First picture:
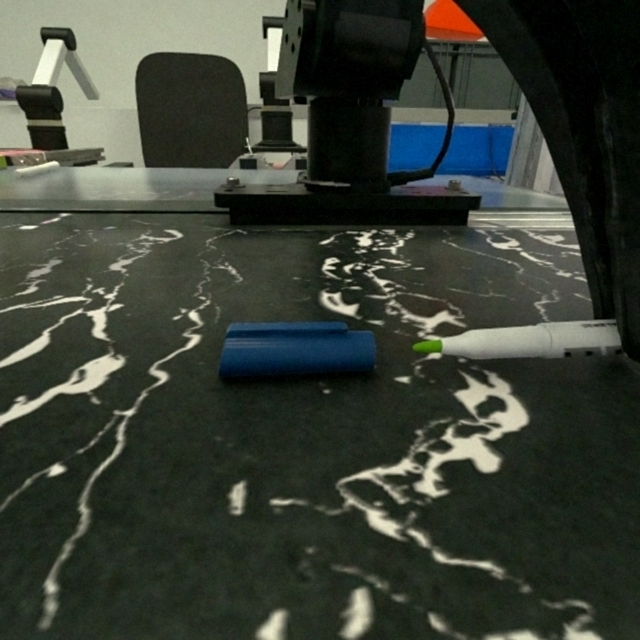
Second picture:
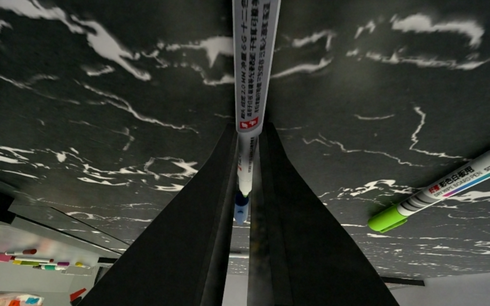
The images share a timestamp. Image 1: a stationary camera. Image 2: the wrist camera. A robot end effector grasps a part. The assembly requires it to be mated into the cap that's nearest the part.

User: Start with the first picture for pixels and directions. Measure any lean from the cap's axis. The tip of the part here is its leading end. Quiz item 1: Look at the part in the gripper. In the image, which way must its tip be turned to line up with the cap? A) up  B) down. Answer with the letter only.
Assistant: A
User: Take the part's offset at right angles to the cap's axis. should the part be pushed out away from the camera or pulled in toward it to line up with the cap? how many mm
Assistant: pushed out away from the camera, 3.1 mm
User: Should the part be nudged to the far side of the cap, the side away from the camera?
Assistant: Yes
